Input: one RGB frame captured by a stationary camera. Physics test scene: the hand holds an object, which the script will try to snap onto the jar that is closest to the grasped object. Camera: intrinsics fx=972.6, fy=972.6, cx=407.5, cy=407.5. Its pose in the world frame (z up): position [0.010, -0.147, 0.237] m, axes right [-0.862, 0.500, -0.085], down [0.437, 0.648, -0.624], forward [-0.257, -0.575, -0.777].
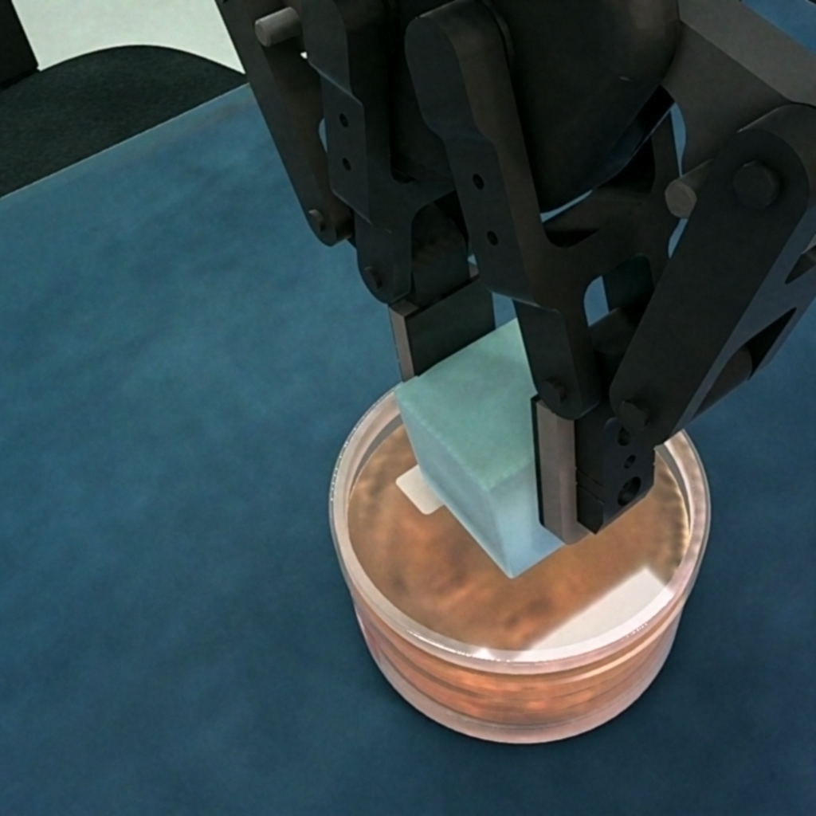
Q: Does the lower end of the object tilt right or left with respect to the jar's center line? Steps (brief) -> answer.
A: Lower end at (531, 485)
30 mm back along its center line: (510, 393)
If it were straight, that would be at (533, 401)
The difference has a component of 23.1 px left
At about 5.0 px/mm, that's 23.1 / 5.0 = 4.6 mm
Its tail end leans asin(4.6 / 30) = 9° that way, so its lower end points right
=> Right

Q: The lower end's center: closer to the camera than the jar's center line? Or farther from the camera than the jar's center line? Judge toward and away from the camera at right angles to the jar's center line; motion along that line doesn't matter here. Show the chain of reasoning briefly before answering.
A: Lower end at (531, 485), jar at (515, 486)
Gap along the axis ≈ 7.9 mm
Pushed straight on, it lands at (530, 504)
Its miss has a component of 17.8 px closer to the camera
Scale that way ≈ 3.6 px/mm
Offset = 17.8 / 3.6 = 4.9 mm
=> Closer

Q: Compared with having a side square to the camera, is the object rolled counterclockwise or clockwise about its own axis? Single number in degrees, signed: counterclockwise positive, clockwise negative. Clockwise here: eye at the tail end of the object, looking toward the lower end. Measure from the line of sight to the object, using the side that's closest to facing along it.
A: 26

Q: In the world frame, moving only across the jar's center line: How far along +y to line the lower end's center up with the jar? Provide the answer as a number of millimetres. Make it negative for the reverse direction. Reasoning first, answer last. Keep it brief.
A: Move right ≈ -3.5 mm, along [-0.82, 0.57, 0.00]
Move farther from the camera ≈ 4.9 mm, along [-0.57, -0.82, 0.00]
y: -3.5 × 0.57 + 4.9 × -0.82 = -6.0 mm
=> -6.0

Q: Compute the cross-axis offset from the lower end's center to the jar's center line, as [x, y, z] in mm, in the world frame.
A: [0.1, -6.1, 0.0]

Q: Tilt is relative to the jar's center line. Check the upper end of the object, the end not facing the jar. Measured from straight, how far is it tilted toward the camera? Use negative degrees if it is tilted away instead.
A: -5°

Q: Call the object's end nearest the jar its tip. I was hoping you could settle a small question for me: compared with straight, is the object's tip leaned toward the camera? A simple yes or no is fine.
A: Yes

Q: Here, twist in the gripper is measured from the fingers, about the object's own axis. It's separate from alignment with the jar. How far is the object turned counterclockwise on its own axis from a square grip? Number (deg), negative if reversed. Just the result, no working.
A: -8

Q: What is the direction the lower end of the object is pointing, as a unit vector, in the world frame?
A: [-0.08, 0.15, -0.98]

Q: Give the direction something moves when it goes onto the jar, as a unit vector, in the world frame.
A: [0.00, 0.00, -1.00]
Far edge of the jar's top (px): (518, 346)
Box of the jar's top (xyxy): [329, 346, 710, 664]
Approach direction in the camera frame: [0.09, 0.62, 0.78]
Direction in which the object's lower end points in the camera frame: [0.23, 0.68, 0.70]
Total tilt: 10°
